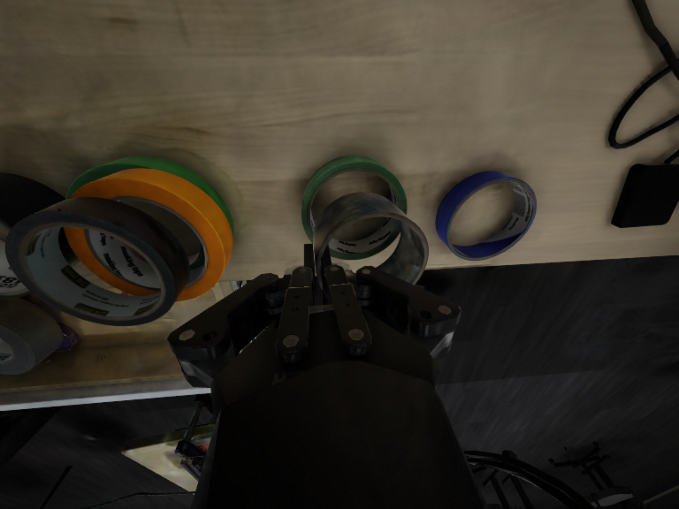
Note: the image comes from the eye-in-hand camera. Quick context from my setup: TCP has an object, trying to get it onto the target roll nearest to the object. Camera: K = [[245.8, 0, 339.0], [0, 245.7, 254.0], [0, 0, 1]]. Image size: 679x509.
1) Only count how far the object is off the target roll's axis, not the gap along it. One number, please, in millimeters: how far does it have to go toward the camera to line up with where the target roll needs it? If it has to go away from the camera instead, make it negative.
+16.1 mm

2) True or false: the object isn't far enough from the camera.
False

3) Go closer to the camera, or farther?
Closer.

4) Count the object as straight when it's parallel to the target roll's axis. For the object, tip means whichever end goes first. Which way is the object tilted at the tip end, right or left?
Left

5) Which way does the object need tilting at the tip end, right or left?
Right

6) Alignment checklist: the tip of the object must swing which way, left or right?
right
